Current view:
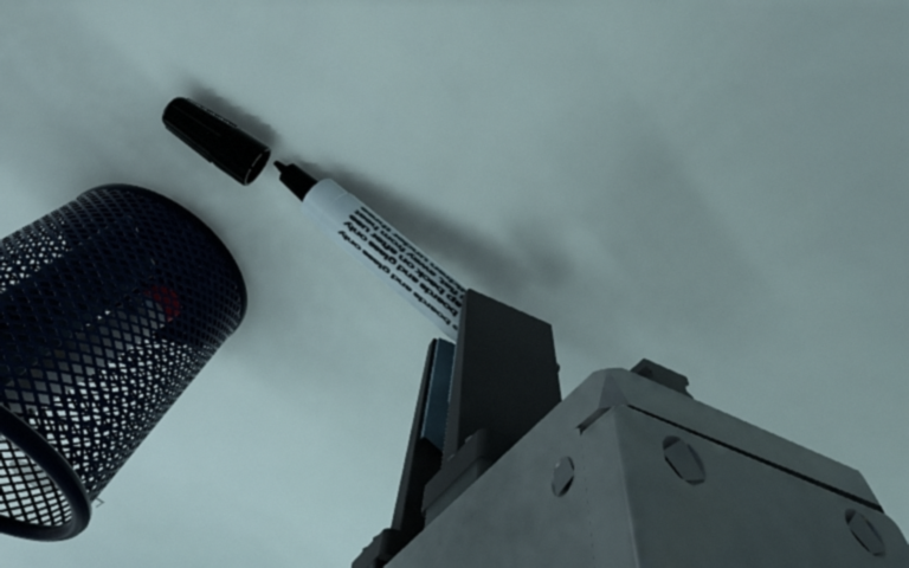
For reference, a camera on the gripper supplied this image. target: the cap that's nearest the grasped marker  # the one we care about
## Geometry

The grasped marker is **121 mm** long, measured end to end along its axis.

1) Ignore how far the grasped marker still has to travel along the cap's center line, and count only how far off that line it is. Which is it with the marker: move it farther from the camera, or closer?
Move it closer to the camera, 4.9 mm.
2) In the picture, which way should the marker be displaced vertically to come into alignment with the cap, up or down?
Down
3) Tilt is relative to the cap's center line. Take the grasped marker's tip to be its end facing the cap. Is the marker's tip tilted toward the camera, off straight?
No.
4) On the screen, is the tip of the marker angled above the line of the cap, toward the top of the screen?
Yes
